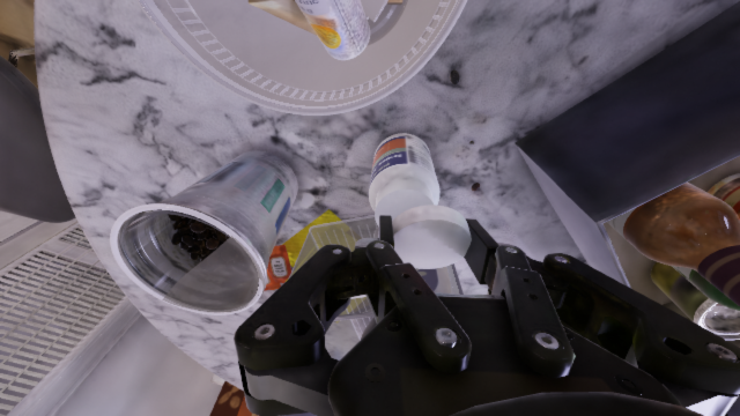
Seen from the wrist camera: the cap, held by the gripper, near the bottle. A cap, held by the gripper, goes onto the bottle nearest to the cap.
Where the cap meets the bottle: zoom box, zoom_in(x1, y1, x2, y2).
zoom_in(360, 140, 520, 300)
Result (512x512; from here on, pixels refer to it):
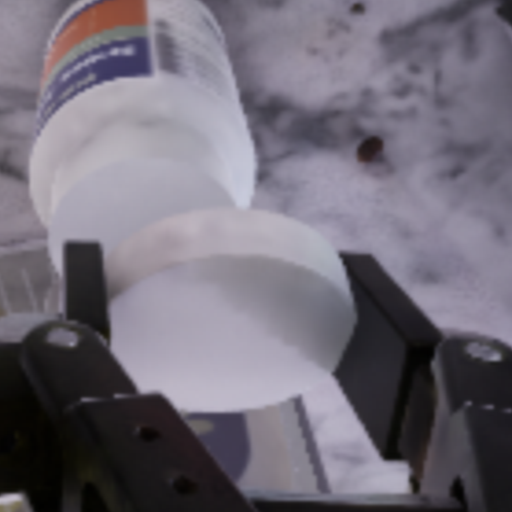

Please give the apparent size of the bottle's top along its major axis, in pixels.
197

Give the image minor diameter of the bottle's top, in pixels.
159

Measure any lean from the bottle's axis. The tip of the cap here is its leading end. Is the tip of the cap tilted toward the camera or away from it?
toward

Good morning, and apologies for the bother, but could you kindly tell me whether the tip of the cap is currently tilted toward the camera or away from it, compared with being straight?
Toward

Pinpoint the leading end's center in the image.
(215, 295)

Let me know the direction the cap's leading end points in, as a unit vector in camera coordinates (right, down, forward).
[0.05, -0.71, 0.70]

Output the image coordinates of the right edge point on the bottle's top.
(245, 232)

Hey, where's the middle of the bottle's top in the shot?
(144, 242)

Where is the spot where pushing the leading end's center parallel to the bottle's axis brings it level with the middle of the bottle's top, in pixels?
(205, 233)

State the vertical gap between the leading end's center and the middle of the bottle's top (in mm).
20.5

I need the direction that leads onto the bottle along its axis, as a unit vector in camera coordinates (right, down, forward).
[0.07, -0.55, 0.83]

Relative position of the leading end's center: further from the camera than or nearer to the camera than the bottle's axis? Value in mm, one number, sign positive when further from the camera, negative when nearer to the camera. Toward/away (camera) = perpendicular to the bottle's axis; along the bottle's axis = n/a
-0.7

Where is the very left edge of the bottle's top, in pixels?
(48, 252)
